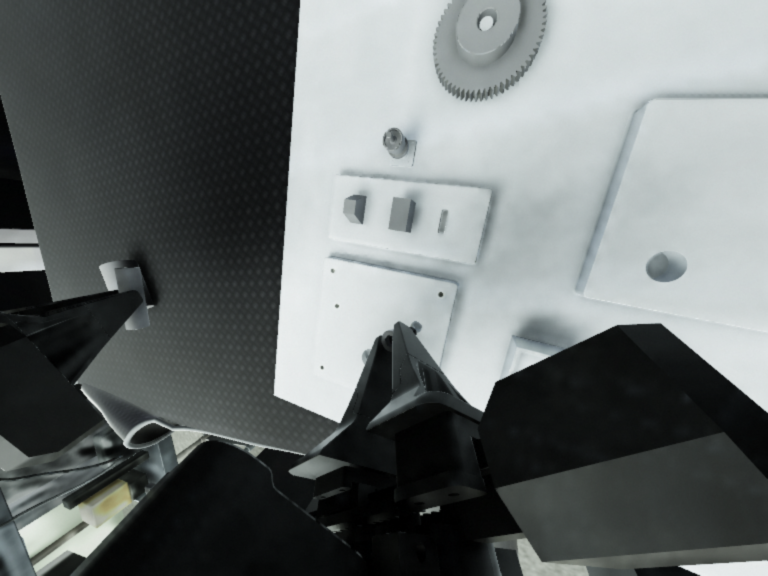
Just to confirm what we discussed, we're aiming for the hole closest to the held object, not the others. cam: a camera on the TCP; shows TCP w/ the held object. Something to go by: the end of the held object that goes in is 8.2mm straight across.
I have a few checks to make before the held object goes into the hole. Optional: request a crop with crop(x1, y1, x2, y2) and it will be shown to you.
crop(360, 290, 460, 390)
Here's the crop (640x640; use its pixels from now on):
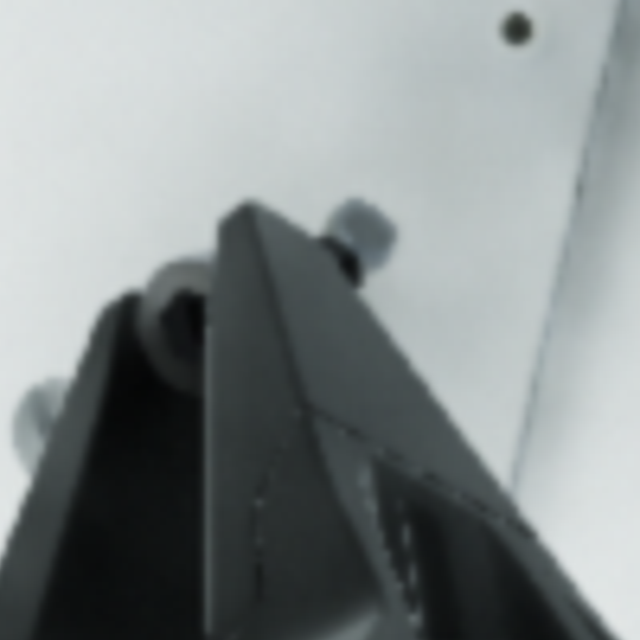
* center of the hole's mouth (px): (359, 237)
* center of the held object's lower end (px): (329, 273)
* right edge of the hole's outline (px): (396, 241)
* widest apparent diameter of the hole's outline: 75 px
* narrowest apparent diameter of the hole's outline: 68 px
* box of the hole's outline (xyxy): [323, 201, 395, 272]
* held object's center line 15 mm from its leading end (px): (261, 300)
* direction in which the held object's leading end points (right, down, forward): [0.55, -0.03, 0.84]
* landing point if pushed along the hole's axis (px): (367, 217)
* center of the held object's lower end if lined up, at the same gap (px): (320, 294)
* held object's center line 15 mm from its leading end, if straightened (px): (295, 322)
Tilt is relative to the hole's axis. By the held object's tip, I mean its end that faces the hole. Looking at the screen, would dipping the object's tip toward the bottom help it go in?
No
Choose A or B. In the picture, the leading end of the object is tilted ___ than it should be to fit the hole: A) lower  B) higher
A
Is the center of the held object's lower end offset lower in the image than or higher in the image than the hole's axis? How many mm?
2.6 mm higher
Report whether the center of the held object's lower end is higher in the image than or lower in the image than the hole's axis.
higher
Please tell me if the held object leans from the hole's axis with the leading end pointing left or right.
right
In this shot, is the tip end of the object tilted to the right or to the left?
It's tilted to the right.
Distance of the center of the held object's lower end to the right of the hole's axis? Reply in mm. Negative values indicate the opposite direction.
0.9
